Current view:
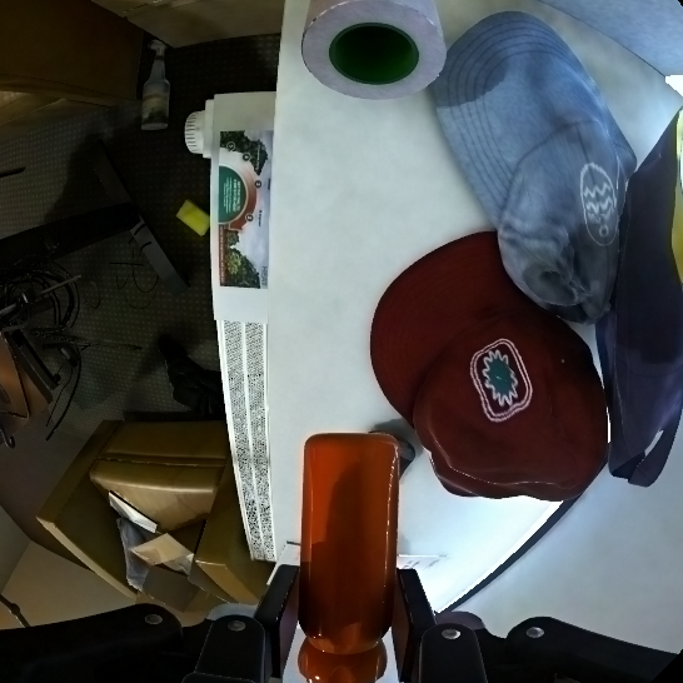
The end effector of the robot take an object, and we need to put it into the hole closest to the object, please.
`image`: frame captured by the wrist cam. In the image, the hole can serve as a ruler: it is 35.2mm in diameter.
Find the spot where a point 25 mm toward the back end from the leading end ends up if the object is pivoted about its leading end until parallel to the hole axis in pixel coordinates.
(344, 505)
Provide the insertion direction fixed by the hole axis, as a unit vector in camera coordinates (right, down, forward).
[0.07, -1.00, 0.06]
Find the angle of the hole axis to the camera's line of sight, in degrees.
39 deg
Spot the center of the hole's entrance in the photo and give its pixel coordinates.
(373, 55)
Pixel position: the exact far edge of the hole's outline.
(373, 82)
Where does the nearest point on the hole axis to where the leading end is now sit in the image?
(358, 434)
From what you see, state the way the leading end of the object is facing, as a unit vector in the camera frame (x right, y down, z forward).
[0.03, -0.93, 0.36]
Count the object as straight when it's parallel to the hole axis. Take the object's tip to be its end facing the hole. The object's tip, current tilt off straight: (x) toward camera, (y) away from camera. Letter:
y
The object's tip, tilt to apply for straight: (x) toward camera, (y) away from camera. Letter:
x
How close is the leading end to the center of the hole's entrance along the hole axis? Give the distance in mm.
151.7 mm
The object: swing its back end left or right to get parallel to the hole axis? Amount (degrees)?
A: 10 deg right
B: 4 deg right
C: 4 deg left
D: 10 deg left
C
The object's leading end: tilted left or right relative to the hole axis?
Left
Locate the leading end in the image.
(352, 434)
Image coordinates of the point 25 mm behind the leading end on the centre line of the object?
(350, 513)
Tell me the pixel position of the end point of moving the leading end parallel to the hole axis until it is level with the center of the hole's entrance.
(369, 54)
